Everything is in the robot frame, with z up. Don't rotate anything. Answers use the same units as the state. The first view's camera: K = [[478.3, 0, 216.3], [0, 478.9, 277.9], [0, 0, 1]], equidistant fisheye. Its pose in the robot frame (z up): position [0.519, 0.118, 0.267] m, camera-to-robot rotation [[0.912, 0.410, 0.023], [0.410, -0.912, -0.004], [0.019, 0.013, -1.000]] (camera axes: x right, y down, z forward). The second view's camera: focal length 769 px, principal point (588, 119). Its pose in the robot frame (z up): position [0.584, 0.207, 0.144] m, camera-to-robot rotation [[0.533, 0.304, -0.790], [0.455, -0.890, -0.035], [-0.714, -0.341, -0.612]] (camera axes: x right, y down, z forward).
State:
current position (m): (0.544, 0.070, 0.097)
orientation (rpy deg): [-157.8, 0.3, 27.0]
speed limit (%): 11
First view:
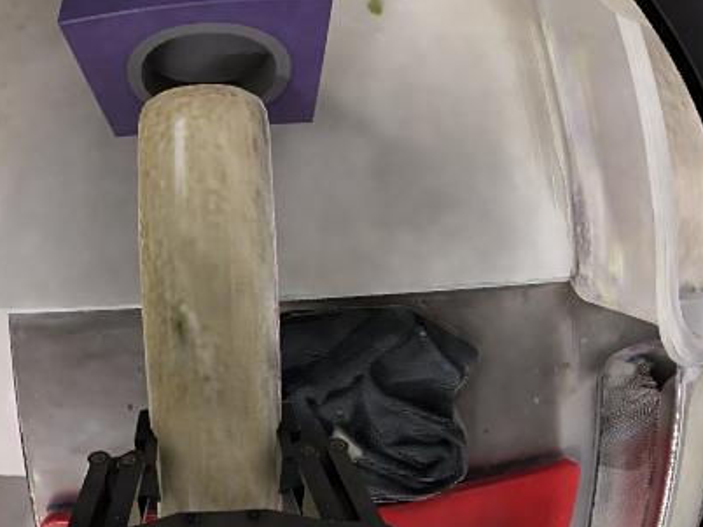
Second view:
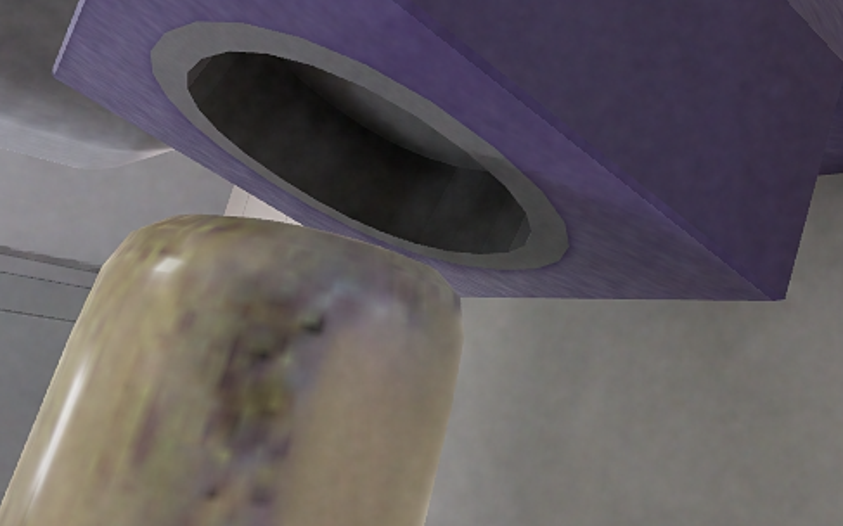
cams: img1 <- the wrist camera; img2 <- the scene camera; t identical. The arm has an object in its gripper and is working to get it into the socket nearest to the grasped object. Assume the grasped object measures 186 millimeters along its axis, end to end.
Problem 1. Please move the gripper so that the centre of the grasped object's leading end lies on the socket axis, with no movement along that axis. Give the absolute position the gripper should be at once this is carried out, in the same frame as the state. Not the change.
(0.546, 0.071, 0.098)
